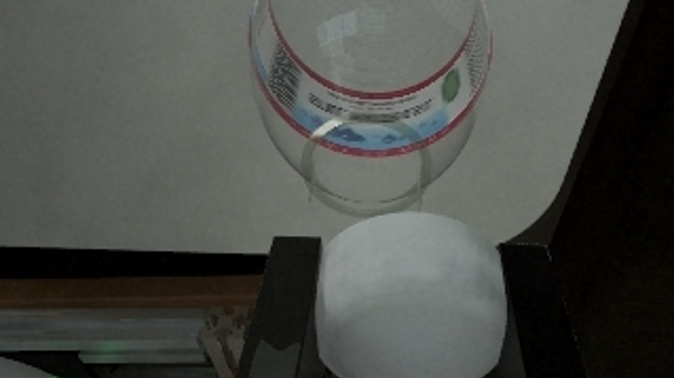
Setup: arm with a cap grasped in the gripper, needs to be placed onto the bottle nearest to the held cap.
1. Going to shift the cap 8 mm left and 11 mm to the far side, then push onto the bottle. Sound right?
Not yet. Swing the cap's tail end 3 degrees to the far side, pivoting on its leading end. Then make that move, and push it straight on.
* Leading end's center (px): (410, 282)
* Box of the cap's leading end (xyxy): [315, 209, 505, 339]
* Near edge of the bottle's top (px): (364, 158)
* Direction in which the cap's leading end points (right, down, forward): [0.01, -0.72, 0.69]
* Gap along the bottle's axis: 30 mm
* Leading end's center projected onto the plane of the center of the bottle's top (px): (406, 158)
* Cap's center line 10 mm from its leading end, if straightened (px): (412, 338)
